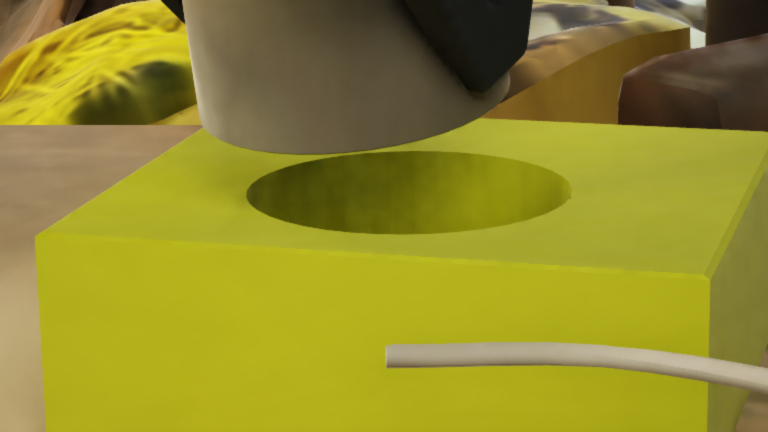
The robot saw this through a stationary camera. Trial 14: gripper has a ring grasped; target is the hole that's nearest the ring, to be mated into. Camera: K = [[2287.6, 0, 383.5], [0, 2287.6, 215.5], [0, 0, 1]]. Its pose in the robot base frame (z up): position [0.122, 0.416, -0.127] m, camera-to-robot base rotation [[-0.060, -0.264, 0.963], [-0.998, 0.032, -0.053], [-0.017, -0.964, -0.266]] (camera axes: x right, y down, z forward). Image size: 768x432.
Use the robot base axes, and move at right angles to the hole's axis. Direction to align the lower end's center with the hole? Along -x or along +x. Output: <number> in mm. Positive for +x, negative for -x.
-3
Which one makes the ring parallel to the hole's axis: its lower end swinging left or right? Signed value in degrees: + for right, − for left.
-5
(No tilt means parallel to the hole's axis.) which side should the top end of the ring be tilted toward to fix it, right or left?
right
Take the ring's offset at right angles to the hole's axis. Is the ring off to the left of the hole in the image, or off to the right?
It's off to the left.
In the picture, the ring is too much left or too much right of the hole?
Too much left
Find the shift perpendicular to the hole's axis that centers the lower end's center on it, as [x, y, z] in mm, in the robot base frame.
[-3.0, -9.2, 0.0]
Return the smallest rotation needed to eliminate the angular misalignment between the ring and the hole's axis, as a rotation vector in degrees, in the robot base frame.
[6, 6, 0]
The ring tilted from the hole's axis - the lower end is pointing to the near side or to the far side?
Far side
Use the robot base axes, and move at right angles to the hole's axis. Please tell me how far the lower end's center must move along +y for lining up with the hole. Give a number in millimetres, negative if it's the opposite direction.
-9
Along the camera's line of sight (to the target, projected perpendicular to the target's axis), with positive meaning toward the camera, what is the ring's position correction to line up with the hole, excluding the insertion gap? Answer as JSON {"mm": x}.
{"mm": 3}
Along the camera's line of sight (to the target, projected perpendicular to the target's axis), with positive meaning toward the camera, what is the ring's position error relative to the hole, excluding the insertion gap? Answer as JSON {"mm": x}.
{"mm": -3}
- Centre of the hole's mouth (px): [408, 189]
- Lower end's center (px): [354, 99]
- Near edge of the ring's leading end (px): [355, 153]
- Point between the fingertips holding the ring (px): [366, 54]
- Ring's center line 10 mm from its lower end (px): [348, 46]
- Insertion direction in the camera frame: [0.02, 0.96, 0.27]
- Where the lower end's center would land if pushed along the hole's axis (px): [356, 187]
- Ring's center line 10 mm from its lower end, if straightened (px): [353, 44]
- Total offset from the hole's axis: 10 mm
